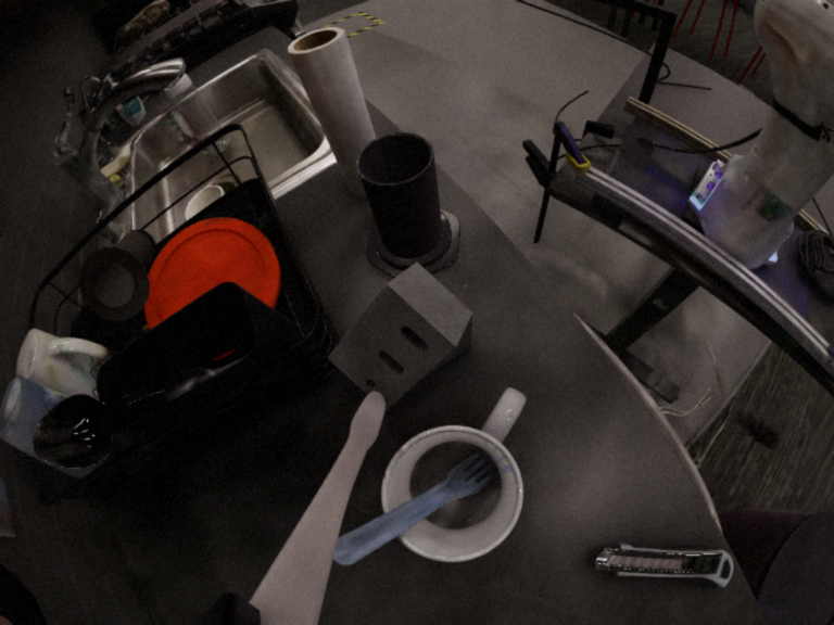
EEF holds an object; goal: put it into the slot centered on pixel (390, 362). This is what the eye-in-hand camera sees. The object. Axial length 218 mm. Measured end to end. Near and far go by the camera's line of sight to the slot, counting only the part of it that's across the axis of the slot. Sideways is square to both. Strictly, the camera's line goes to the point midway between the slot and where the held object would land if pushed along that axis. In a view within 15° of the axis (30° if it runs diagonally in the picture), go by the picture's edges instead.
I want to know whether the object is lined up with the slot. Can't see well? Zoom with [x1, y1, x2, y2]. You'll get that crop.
[320, 340, 440, 460]
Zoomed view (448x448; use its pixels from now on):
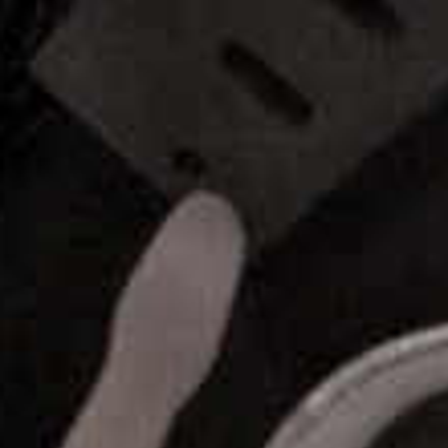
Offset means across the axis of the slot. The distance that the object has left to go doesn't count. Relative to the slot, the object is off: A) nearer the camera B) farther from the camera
B
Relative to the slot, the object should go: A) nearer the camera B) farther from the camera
A
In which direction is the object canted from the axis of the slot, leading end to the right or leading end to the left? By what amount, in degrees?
left, 3°
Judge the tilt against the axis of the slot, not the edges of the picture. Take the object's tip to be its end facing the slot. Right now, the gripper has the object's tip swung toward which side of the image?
Left
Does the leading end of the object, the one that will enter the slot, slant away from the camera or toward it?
away
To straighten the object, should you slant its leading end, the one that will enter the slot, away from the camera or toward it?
toward
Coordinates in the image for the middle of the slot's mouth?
[264, 85]
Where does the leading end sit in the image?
[222, 203]
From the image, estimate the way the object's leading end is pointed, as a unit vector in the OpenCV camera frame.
[0.02, -0.06, 1.00]
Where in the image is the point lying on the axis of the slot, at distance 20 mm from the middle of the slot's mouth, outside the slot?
[219, 142]
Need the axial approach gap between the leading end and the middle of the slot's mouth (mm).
11.4 mm
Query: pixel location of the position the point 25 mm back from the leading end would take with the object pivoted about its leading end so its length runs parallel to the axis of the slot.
[162, 285]
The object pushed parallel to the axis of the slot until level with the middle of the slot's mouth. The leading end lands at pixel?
[246, 170]
